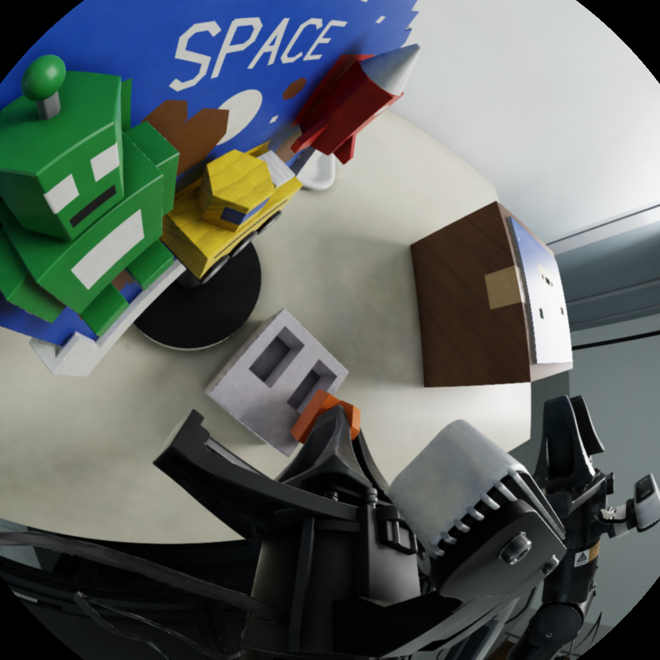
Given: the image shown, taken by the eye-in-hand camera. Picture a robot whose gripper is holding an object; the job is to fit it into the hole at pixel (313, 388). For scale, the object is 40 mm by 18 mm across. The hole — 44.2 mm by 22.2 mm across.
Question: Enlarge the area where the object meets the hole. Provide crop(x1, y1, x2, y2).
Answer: crop(220, 310, 420, 510)
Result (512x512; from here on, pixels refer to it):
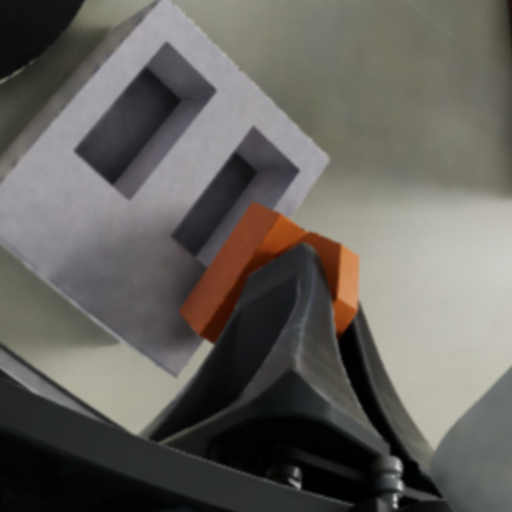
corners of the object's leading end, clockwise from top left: (252, 200), (296, 231), (224, 339), (177, 312)
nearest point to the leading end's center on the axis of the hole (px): (247, 202)
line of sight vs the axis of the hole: 26 degrees
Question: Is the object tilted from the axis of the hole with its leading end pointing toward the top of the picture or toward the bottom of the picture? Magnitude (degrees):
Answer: 9 degrees up
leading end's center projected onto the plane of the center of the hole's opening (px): (228, 269)
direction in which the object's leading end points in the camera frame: [-0.40, 0.03, 0.92]
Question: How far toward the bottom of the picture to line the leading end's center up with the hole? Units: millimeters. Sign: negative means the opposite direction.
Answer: -21.1
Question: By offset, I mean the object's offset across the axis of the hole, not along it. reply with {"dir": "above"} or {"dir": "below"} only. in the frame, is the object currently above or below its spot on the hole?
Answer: {"dir": "below"}
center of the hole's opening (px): (238, 202)
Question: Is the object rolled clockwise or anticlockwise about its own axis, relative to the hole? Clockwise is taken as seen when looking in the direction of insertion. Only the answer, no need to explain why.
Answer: anticlockwise
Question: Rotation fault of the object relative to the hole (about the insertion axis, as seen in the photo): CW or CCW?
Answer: CCW
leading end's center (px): (238, 271)
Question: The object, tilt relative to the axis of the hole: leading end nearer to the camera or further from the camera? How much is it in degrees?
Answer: 5 degrees further
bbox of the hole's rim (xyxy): [169, 125, 300, 280]
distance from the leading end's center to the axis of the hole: 21.1 mm
